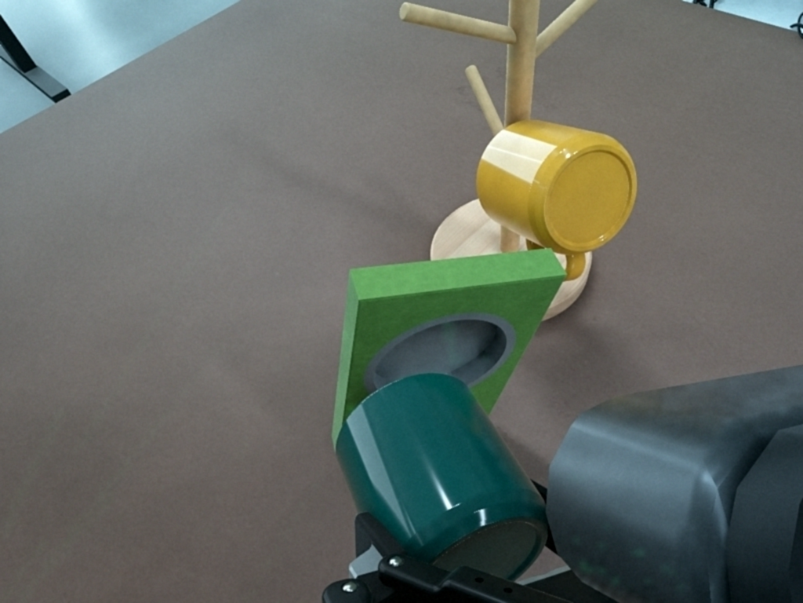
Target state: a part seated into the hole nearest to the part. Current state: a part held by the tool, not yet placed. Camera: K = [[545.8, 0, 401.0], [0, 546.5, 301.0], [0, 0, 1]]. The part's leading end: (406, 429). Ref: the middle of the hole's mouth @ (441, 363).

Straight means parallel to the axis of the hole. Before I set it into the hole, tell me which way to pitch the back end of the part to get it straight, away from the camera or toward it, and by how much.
Away from the camera by 13°

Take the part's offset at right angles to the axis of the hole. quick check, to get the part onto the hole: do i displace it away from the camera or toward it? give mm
away from the camera, 16.9 mm

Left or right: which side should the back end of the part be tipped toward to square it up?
Left

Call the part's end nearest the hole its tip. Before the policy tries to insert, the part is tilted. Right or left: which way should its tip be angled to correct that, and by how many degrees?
Right, 9 degrees

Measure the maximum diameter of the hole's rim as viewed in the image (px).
140 px

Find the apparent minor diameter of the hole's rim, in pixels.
68 px

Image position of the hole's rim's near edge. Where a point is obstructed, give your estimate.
(431, 326)

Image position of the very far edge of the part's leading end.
(425, 467)

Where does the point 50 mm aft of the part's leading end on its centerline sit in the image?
(452, 516)

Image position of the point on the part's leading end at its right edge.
(472, 396)

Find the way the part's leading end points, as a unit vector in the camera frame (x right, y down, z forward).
[-0.37, -0.55, 0.75]

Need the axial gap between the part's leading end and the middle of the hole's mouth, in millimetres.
37.5 mm

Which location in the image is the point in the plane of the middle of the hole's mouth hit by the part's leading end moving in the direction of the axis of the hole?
(387, 365)

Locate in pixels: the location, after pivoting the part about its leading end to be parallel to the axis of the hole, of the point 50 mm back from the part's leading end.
(438, 534)
